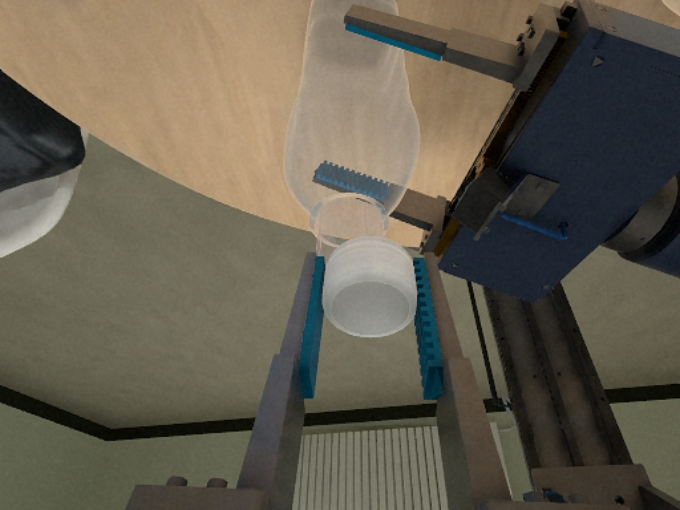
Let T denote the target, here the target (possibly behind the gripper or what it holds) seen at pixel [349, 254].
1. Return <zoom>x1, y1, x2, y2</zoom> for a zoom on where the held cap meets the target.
<zoom>280, 170, 470, 360</zoom>
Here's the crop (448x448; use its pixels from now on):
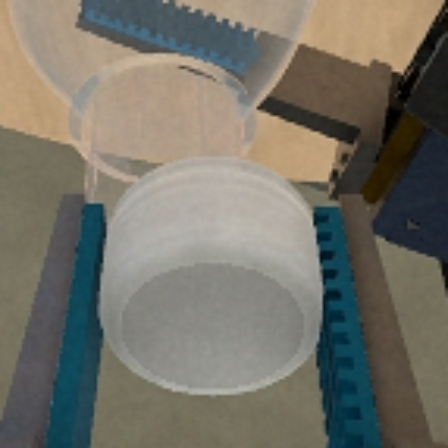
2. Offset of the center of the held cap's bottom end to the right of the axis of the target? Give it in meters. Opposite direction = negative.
+0.0078
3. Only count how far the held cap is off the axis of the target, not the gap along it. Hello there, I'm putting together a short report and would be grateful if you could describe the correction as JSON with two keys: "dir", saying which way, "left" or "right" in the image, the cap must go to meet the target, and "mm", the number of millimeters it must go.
{"dir": "left", "mm": 7.8}
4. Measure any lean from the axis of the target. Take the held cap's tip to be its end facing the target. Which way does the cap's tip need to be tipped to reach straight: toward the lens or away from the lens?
Toward the lens, by 12°.
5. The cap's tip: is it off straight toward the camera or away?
Away, by 12°.
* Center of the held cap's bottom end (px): (210, 229)
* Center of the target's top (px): (162, 200)
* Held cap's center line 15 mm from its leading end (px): (211, 296)
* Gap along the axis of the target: 0.0070 m
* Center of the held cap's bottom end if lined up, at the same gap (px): (162, 234)
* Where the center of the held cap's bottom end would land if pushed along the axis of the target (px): (209, 195)
